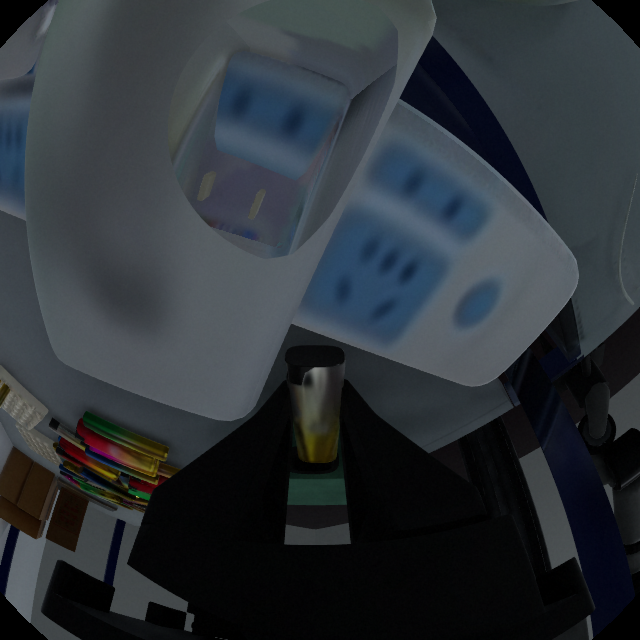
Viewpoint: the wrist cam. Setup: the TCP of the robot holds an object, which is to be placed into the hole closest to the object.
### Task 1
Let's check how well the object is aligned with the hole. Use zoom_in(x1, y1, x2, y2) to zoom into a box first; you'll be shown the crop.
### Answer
zoom_in(250, 380, 370, 500)
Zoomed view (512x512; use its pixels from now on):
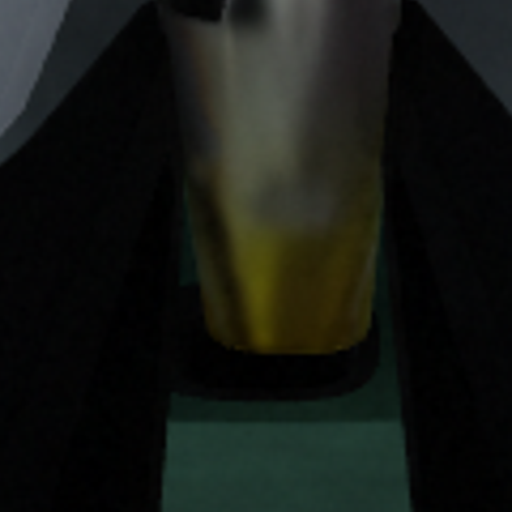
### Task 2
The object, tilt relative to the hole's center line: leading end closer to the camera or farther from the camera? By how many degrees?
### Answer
0°
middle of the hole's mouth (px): x=260, y=340
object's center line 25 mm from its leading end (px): x=285, y=233
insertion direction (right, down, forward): [0.02, 0.78, 0.62]
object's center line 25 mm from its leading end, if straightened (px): x=281, y=232
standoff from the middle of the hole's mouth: 2 mm
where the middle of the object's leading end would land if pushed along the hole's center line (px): x=288, y=330
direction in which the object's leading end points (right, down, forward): [0.01, 0.78, 0.62]
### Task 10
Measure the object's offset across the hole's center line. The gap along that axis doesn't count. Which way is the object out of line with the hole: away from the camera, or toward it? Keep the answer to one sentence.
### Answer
It is out of line away from the camera.
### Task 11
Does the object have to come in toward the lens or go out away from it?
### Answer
in
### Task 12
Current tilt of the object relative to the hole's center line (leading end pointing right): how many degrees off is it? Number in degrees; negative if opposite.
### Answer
-1
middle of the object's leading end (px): x=288, y=322
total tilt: 1°
